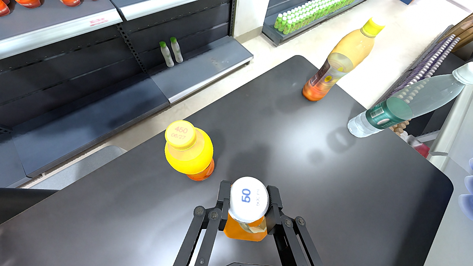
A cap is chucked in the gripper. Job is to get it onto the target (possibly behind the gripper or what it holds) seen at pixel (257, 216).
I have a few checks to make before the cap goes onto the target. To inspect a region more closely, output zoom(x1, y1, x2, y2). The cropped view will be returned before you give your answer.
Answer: zoom(180, 150, 280, 250)
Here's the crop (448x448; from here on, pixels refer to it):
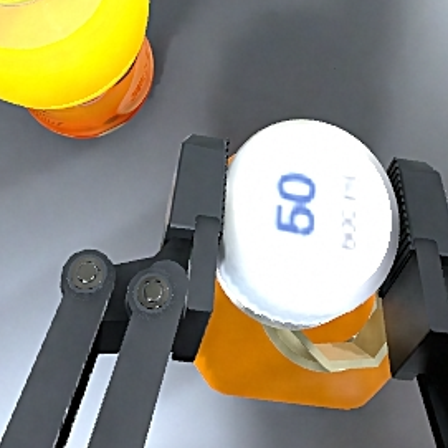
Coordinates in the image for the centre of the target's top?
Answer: x=347, y=296
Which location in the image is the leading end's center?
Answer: x=288, y=233
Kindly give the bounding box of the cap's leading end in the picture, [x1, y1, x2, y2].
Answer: [207, 150, 368, 329]
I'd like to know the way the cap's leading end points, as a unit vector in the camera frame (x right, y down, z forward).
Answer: [-0.16, 0.59, 0.79]
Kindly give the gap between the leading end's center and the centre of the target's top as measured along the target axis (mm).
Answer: 9.4
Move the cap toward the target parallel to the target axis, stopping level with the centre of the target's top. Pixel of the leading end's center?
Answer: x=281, y=231
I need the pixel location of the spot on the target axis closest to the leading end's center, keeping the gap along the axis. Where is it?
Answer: x=359, y=302
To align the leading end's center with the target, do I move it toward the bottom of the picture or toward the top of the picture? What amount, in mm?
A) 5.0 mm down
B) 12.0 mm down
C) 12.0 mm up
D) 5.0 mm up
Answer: B
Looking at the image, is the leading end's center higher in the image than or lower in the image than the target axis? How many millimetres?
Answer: 12.0 mm higher
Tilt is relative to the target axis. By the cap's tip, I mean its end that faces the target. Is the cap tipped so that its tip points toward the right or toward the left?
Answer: Its tip points toward the left.
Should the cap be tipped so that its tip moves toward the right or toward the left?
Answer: Its tip should move toward the right.
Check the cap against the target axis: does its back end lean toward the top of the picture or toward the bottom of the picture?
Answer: Up
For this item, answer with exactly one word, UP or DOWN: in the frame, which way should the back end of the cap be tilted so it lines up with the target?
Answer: DOWN
